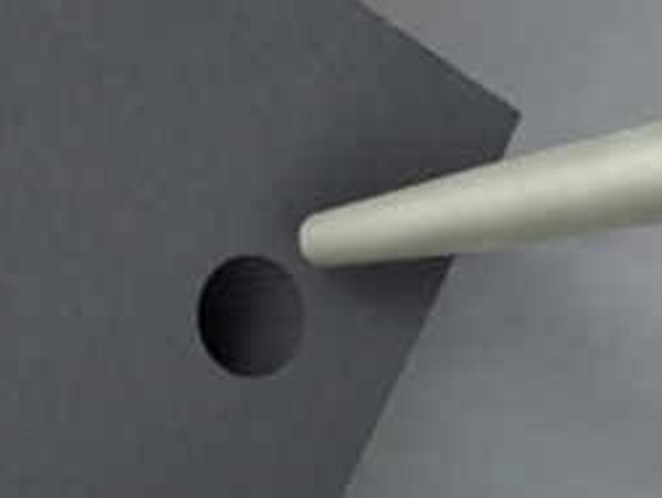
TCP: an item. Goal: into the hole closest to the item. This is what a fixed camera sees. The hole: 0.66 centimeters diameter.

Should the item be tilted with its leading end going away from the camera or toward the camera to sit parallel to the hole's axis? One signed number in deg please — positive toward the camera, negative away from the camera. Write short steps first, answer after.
If it were straight, the item would be seen about 30° from end-on
It's seen about 36° from end-on
Its tail end leans 36 - 30 = 6° away from the camera, so its leading end points toward the camera
=> -6
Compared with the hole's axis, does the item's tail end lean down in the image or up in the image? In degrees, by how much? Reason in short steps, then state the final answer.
Leading end at (316, 241)
20 mm back along its center line: (547, 192)
If it were straight, that would be at (518, 221)
The difference has a component of 26.9 px up in the image
At about 20.08 px/mm, that's 26.9 / 20.08 = 1.3 mm
Its tail end leans asin(1.3 / 20) = 4° that way, so its leading end points down in the image
=> 4° up
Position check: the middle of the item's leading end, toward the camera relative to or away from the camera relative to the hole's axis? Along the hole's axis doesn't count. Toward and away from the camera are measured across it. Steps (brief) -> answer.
Leading end at (316, 241), hole at (251, 316)
Gap along the axis ≈ 5.1 mm
Pushed straight in, it lands at (268, 246)
Its miss has a component of 23.4 px away from the camera
Scale that way ≈ 16.38 px/mm
Offset = 23.4 / 16.38 = 1.4 mm
=> Away
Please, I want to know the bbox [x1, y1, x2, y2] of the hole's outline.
[196, 254, 304, 378]
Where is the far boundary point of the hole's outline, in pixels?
(304, 311)
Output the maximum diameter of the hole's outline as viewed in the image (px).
124
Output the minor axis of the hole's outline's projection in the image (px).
108
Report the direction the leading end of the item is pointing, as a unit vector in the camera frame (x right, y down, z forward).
[-0.59, 0.13, 0.80]
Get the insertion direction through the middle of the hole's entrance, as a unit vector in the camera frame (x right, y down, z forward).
[-0.52, 0.05, 0.85]
